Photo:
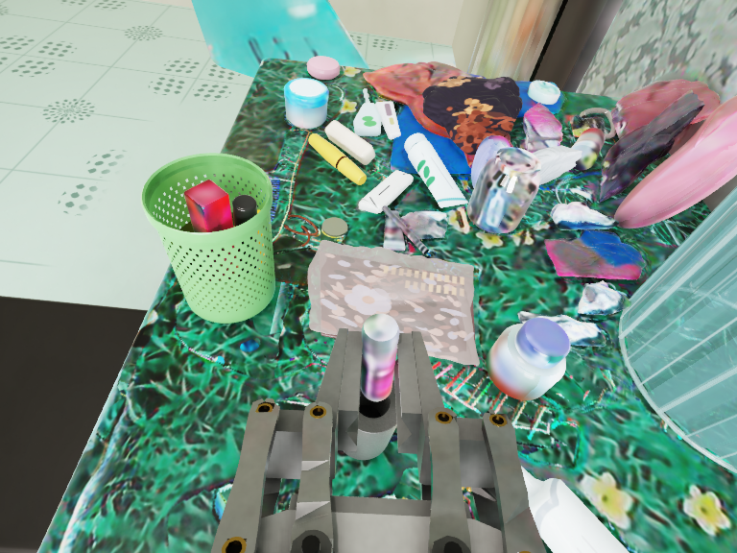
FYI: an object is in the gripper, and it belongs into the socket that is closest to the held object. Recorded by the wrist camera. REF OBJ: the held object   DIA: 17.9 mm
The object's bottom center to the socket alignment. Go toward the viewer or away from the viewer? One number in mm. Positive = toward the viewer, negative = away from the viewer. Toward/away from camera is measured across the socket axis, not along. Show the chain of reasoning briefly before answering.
Bottom at [375, 388], socket at [372, 400]
Gap along the axis ≈ 18.3 mm
Pushed straight in, it lands at [372, 400]
Its miss has a component of 0.8 px toward the viewer
Scale that way ≈ 1.57 px/mm
Offset = 0.8 / 1.57 = 0.5 mm
So: -0.5
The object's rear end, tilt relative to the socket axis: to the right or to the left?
left
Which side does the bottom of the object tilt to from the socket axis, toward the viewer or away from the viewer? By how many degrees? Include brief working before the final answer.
If it were straight, the object would be seen about 25° from end-on
It's seen about 28° from end-on
Its rear end leans 28 - 25 = 3° away from the viewer, so its bottom points toward the viewer
So: 3° toward
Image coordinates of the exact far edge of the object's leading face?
[380, 376]
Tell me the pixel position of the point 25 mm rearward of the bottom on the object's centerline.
[377, 365]
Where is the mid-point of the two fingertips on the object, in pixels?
[378, 351]
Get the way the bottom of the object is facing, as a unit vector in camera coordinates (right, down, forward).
[-0.03, 0.69, 0.72]
